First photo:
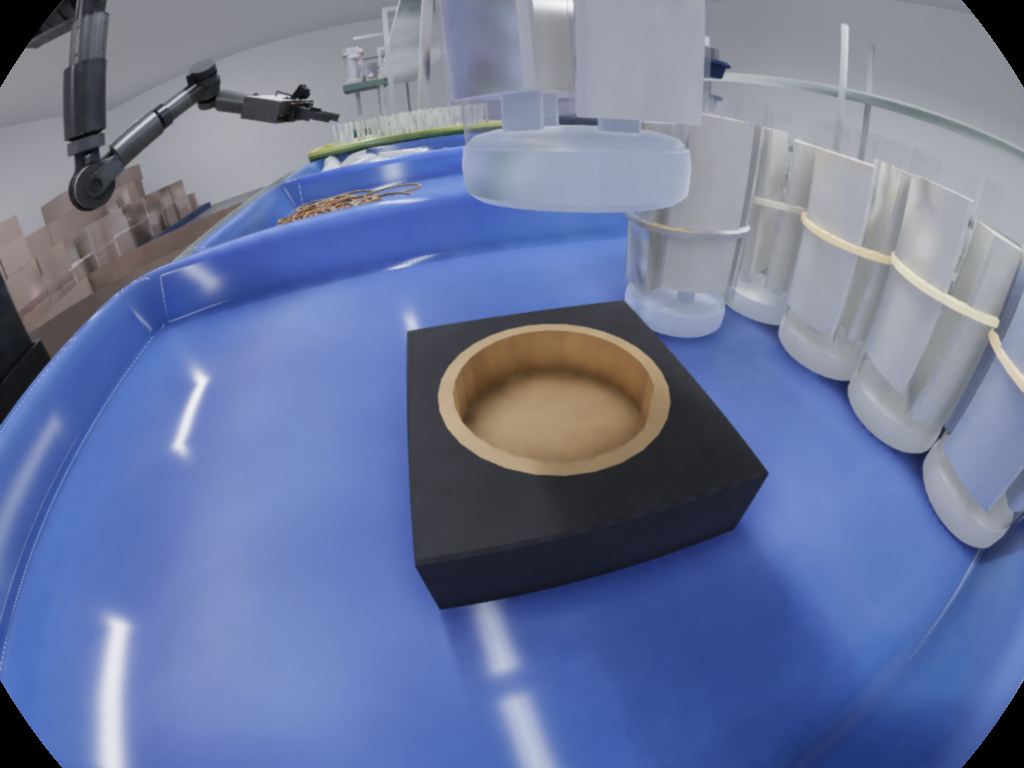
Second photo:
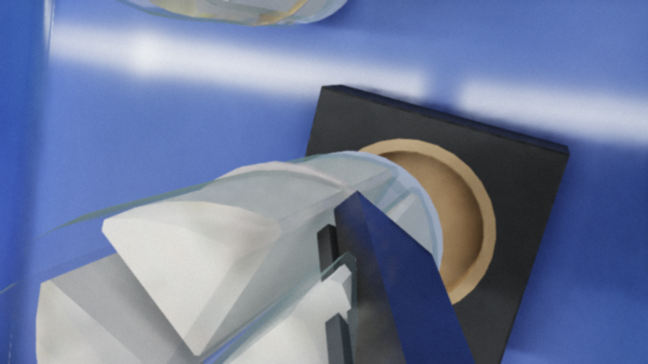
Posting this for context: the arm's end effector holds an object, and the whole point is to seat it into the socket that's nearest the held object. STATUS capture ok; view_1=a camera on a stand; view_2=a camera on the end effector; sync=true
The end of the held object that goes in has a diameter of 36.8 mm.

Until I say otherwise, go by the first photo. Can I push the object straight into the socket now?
No. Shift the object 3.4 mm left and 5.8 mm towards the camera. Then guide it straight in.
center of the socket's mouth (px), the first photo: (554, 383)
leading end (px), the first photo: (577, 188)
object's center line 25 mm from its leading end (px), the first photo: (573, 41)
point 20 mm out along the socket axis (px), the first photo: (555, 291)
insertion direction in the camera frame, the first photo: [0.05, 0.78, 0.63]
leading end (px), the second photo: (355, 238)
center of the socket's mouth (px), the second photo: (403, 228)
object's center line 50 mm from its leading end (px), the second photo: (255, 323)
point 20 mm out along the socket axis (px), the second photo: (386, 247)
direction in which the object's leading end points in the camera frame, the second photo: [0.32, -0.16, 0.94]
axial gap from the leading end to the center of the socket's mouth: 36.7 mm
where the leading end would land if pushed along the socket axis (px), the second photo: (392, 204)
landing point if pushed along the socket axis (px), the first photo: (571, 366)
